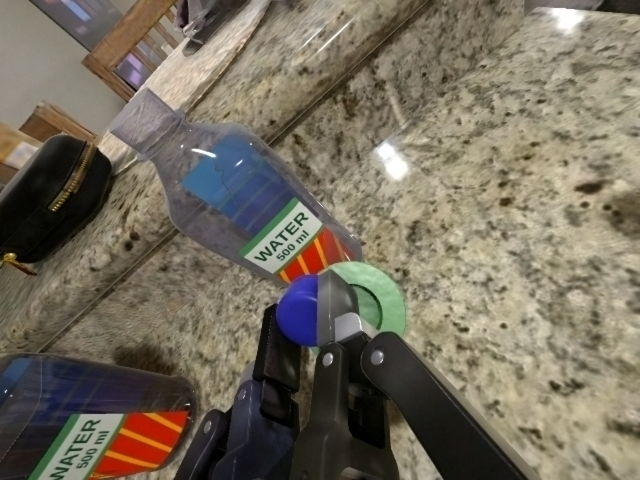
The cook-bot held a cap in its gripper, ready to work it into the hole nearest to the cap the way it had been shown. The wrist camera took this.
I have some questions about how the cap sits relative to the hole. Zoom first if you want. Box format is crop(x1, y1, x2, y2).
crop(200, 230, 410, 440)
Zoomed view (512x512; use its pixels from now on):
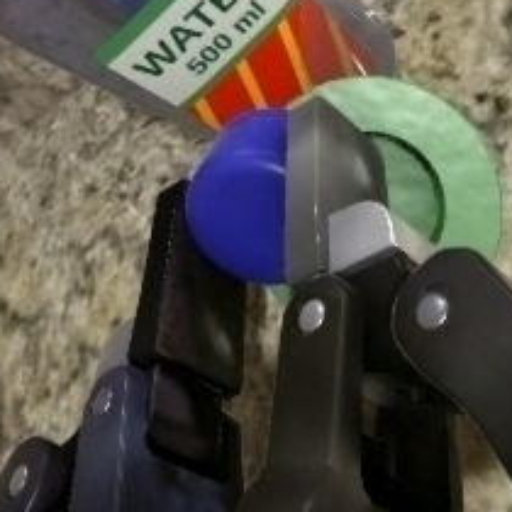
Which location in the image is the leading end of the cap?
[280, 172]
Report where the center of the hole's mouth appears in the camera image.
[369, 206]
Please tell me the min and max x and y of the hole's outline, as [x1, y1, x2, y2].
[295, 131, 445, 283]
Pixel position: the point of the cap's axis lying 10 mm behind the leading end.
[268, 200]
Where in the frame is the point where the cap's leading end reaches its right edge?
[353, 179]
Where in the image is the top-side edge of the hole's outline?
[368, 131]
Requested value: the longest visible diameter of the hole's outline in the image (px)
154
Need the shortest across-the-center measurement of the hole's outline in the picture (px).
149
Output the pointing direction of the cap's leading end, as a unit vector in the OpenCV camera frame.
[0.23, -0.36, 0.91]
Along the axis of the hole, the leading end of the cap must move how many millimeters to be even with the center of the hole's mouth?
Can't tell exactly when looking along the axis: probably 3 to 20 mm. A look from the side would settle it.
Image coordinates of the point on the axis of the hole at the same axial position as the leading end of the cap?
[370, 214]
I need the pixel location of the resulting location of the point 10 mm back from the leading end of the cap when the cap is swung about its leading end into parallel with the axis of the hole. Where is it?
[275, 178]
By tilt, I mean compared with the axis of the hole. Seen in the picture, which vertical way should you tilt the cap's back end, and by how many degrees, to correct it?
Up, 26°
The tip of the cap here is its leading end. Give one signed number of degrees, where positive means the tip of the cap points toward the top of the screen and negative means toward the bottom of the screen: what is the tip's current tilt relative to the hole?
26
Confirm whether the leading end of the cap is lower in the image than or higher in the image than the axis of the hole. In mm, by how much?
8 mm higher
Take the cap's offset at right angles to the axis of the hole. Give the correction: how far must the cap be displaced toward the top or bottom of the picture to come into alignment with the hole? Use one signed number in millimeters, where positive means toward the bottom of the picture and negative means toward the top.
+8 mm
